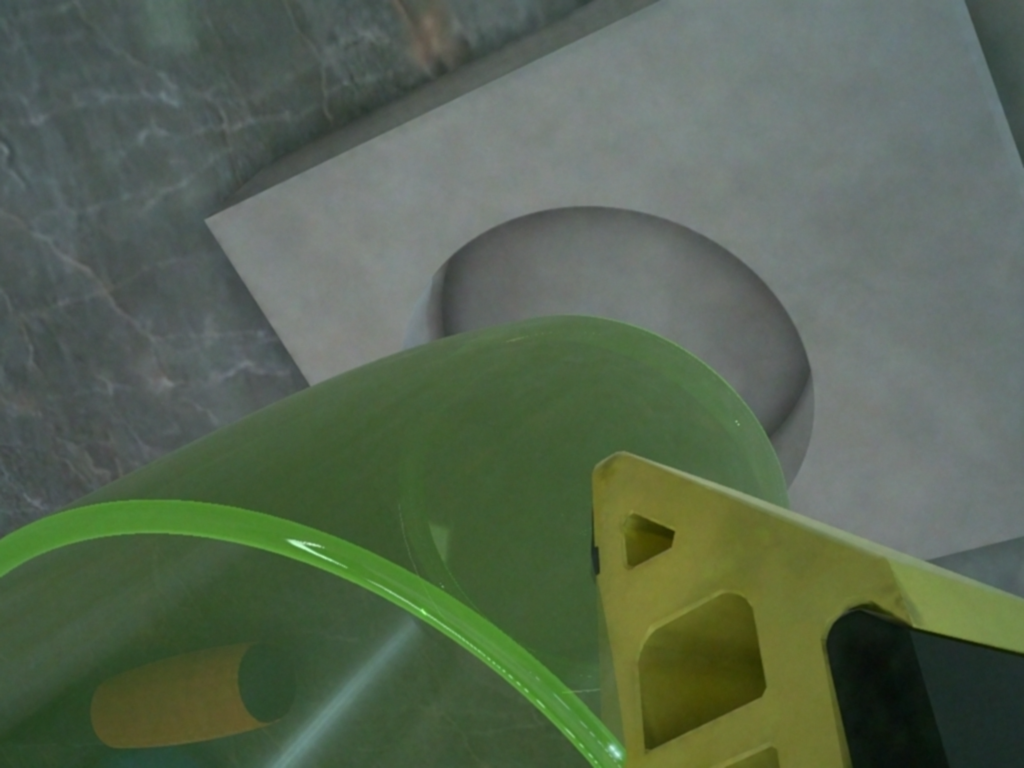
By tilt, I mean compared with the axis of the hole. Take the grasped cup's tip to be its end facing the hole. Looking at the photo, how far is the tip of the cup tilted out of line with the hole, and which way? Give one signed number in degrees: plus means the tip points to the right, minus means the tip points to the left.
10°

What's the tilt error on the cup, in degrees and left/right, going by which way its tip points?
10° right

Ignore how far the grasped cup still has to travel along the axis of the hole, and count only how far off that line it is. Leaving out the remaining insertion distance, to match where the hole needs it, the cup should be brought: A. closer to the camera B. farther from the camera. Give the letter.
B

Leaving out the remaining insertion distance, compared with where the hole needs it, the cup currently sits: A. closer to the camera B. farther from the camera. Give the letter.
A

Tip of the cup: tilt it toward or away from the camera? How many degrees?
Toward, 7°

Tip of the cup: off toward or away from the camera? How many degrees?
Away, 7°

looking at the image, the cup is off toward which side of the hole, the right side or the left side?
the right side
